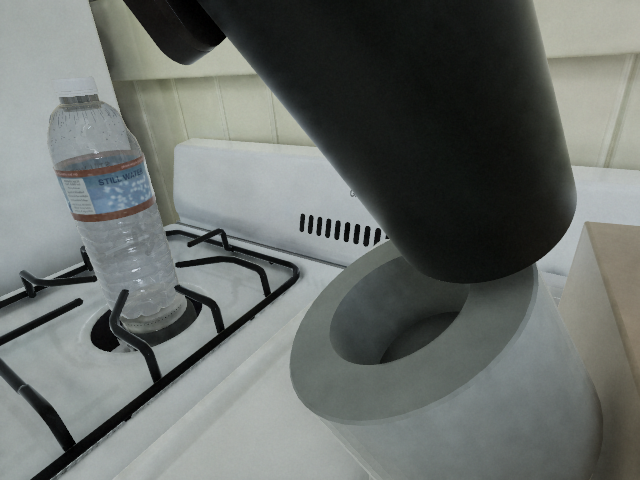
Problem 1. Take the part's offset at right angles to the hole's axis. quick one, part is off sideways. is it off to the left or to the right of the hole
to the right

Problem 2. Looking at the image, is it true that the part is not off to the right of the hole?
No

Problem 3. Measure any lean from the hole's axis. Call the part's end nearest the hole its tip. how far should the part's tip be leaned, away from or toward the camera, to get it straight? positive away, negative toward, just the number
-21°

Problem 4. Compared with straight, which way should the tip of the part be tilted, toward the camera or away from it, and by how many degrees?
Toward the camera, 21°
